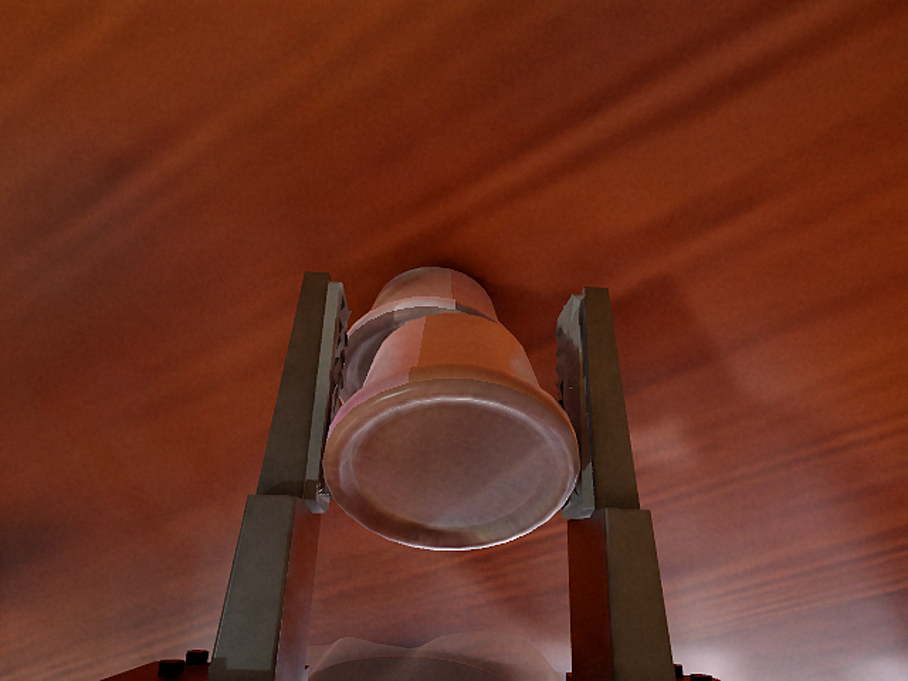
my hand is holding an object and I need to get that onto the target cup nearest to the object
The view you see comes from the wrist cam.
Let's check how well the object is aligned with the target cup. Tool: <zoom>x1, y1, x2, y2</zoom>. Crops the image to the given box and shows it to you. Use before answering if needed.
<zoom>260, 70, 680, 490</zoom>
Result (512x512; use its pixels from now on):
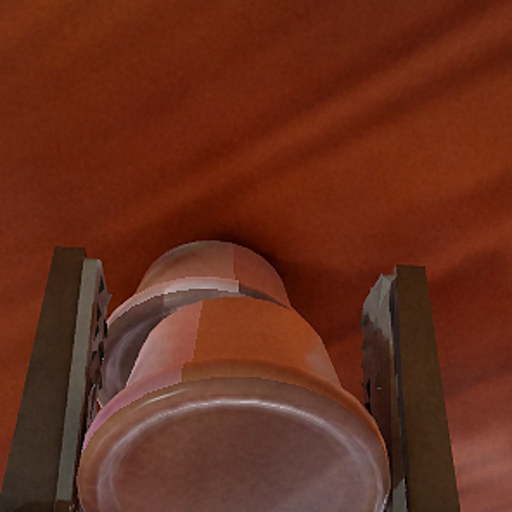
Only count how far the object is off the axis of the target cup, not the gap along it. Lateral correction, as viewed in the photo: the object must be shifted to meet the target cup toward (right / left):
Left
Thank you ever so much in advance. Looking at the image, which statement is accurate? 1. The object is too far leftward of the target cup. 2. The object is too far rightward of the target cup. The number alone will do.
2
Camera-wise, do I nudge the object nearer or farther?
farther
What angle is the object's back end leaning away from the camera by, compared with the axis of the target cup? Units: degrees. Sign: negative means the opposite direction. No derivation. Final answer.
-1
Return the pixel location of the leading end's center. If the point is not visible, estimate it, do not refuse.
(233, 370)
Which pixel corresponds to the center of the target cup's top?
(206, 387)
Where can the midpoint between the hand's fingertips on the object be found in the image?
(238, 284)
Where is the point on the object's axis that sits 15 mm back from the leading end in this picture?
(233, 439)
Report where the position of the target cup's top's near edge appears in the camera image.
(210, 291)
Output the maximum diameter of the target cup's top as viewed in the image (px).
234
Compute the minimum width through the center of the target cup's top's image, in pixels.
172
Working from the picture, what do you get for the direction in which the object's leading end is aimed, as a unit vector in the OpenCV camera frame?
[0.00, -0.61, 0.79]
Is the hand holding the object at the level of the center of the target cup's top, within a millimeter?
no
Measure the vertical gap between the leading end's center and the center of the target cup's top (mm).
8
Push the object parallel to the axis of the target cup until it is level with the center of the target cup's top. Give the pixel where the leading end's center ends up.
(234, 338)
